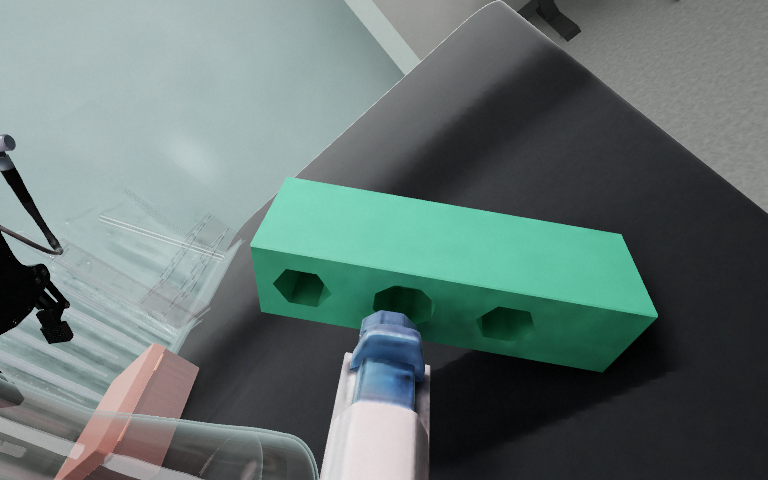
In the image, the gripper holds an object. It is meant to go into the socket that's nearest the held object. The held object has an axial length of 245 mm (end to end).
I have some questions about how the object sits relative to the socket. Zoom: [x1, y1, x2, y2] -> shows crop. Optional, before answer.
[270, 190, 560, 480]
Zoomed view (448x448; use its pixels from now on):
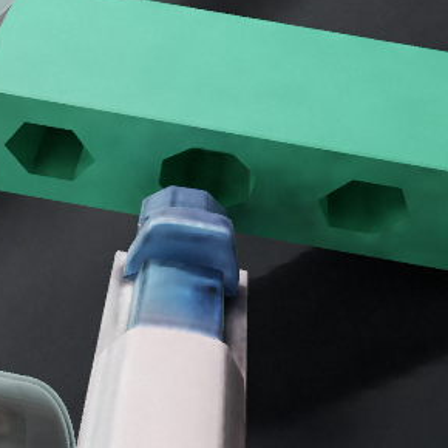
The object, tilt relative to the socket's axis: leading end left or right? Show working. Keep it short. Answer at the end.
Leading end at (183,215)
30 mm back along its center line: (168,354)
If it were straight, that would be at (162,363)
The difference has a component of 5.5 px right
At about 5.97 px/mm, that's 5.5 / 5.97 = 0.9 mm
Its tail end leans asin(0.9 / 30) = 2° that way, so its leading end points left
So: left
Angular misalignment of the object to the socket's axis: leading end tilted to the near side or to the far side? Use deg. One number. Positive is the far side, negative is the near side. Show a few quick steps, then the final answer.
If it were straight, the object would be seen about 56° from end-on
It's seen about 49° from end-on
Its tail end leans 56 - 49 = 7° to the near side, so its leading end points to the far side
So: +7
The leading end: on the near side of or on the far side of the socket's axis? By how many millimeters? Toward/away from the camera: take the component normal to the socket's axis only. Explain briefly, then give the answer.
Leading end at (183,215), socket at (206,180)
Gap along the axis ≈ 4.7 mm
Pushed straight in, it lands at (186,196)
Its miss has a component of 18.8 px to the far side
Scale that way ≈ 2.95 px/mm
Offset = 18.8 / 2.95 = 6.4 mm
So: far side, 6.4 mm
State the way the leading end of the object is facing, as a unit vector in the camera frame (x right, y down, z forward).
[0.09, -0.59, 0.80]
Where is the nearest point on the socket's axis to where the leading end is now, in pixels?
(203,199)
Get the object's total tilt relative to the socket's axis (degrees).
7 degrees
